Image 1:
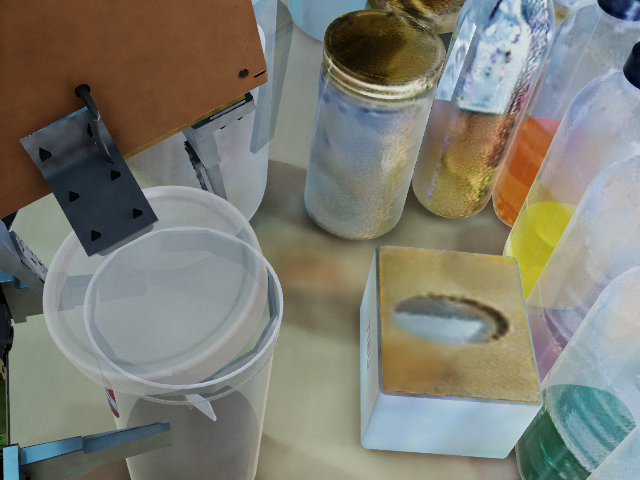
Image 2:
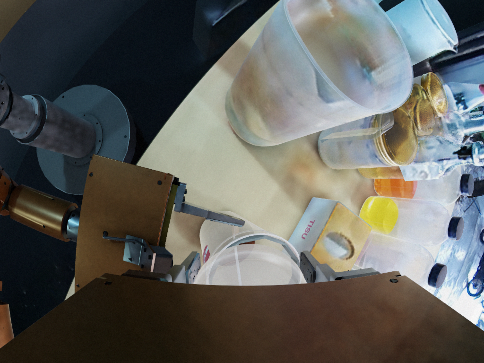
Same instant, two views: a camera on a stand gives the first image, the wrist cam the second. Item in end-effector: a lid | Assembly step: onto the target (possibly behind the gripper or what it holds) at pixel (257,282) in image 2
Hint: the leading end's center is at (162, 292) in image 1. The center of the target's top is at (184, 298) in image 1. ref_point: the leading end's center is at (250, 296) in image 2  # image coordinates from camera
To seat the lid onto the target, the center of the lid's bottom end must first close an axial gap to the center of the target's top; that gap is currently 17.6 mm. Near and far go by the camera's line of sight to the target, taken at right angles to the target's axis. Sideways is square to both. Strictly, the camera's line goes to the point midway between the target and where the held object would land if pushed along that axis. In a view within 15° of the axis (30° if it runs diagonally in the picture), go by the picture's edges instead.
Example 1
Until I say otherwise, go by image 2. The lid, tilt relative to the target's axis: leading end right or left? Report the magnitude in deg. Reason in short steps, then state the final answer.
Leading end at (250, 296)
10 mm back along its center line: (250, 302)
If it were straight, that would be at (253, 302)
The difference has a component of 2.7 px left
At about 1.22 px/mm, that's 2.7 / 1.22 = 2.2 mm
Its tail end leans asin(2.2 / 10) = 13° that way, so its leading end points right
So: Right, 13 degrees
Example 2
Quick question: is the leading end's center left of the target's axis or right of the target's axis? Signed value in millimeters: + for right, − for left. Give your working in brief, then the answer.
Leading end at (250, 296), target at (257, 282)
Gap along the axis ≈ 17.6 mm
Pushed straight on, it lands at (244, 287)
Its miss has a component of 13.8 px left
Scale that way ≈ 1.07 px/mm
Offset = 13.8 / 1.07 = 12.9 mm
So: -12.9
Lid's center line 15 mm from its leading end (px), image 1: (152, 276)
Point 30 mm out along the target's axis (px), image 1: (182, 260)
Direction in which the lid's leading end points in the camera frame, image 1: [0.11, 0.54, 0.84]
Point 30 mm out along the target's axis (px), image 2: (268, 297)
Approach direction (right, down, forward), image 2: [-0.24, -0.01, 0.97]
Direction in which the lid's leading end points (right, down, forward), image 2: [0.01, -0.02, 1.00]
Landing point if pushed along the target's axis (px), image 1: (164, 314)
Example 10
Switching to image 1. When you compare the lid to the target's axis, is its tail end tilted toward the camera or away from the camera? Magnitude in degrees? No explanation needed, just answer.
Toward, 5 degrees
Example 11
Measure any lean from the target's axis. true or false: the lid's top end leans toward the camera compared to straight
true
